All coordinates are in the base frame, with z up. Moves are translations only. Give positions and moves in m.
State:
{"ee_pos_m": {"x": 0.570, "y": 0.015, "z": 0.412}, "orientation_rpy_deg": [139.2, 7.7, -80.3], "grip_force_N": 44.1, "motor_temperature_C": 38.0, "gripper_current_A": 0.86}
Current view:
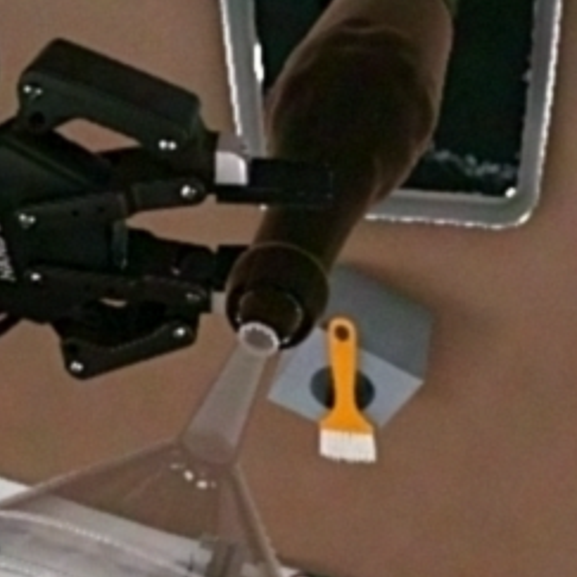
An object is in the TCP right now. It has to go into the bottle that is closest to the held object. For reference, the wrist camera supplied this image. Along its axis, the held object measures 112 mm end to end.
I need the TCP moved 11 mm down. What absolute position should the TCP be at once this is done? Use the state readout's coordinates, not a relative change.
{"x": 0.570, "y": 0.015, "z": 0.401}
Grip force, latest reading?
44.1 N
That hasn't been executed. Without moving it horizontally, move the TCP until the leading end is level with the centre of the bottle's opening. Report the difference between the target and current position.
{"x": 0.000, "y": 0.000, "z": -0.013}
